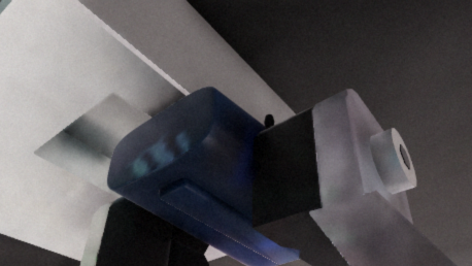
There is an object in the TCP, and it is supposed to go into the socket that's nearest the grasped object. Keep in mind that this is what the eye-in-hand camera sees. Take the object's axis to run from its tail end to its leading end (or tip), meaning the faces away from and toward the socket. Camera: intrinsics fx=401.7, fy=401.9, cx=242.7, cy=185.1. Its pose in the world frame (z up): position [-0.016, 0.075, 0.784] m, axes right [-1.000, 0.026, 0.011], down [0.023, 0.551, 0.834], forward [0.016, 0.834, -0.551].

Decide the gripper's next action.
Move the object 15.6 mm left and 9.4 mm away from the camera. Then slide it straight in.
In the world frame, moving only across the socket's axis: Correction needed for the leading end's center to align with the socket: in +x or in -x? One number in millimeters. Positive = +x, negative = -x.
16.9
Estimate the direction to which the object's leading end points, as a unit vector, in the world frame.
[-0.01, -0.02, -1.00]
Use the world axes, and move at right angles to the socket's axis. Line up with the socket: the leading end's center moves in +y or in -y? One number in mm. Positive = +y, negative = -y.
6.8
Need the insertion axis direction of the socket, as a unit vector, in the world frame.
[0.00, 0.00, -1.00]
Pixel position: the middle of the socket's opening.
[157, 175]
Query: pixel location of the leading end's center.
[239, 163]
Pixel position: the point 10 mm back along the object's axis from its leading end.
[239, 211]
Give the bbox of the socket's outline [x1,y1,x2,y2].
[29, 87, 267, 229]
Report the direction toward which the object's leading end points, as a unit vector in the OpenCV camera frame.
[0.00, -0.85, 0.53]
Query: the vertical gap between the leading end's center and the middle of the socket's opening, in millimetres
2.5
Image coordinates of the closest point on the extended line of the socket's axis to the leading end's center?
[156, 186]
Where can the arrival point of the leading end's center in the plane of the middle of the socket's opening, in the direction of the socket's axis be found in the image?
[239, 153]
